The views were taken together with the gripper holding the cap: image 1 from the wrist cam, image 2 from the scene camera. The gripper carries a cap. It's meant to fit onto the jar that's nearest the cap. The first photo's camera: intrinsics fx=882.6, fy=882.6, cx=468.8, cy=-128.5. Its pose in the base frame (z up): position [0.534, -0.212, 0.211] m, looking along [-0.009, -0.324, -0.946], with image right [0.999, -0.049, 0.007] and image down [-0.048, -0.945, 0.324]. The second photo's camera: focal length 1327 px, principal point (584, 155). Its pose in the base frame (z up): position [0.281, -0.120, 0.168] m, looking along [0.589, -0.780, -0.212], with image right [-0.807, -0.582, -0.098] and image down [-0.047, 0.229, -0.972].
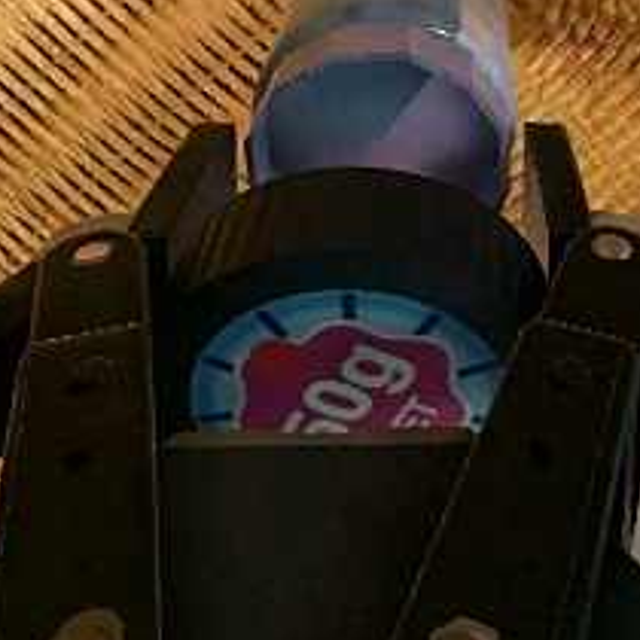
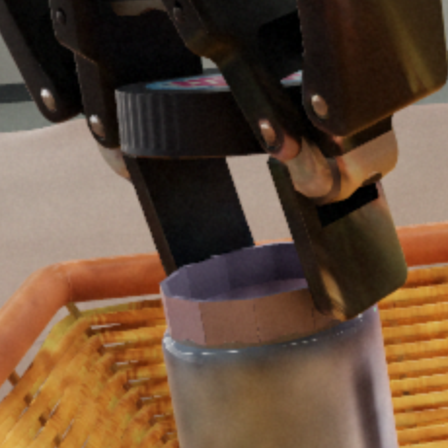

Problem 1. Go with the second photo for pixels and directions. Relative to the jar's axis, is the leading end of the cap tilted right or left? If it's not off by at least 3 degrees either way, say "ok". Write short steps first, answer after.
Leading end at (244, 140)
10 mm back along its center line: (240, 96)
If it were straight, that would be at (237, 96)
The difference has a component of 3.1 px right
At about 4.66 px/mm, that's 3.1 / 4.66 = 0.7 mm
Its rear end leans asin(0.7 / 10) = 4° that way, so its leading end points left
So: Left

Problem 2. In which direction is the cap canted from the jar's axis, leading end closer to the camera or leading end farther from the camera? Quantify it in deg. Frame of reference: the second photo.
3 degrees closer
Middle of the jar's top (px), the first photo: (378, 169)
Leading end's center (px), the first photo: (361, 311)
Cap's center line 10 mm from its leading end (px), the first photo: (353, 379)
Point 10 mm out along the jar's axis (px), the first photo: (373, 210)
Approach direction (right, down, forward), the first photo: [-0.01, -0.32, 0.95]
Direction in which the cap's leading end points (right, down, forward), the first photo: [-0.01, -0.40, 0.92]
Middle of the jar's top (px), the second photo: (262, 268)
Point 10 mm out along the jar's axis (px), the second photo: (256, 226)
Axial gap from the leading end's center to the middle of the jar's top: 29.6 mm
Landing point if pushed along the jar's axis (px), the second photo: (263, 267)
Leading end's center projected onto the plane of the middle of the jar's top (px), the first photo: (380, 172)

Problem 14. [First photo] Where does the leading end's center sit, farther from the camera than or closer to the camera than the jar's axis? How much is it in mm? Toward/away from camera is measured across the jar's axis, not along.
0.5 mm farther

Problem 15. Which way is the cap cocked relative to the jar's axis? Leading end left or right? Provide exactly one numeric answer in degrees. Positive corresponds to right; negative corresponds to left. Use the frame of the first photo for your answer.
-1
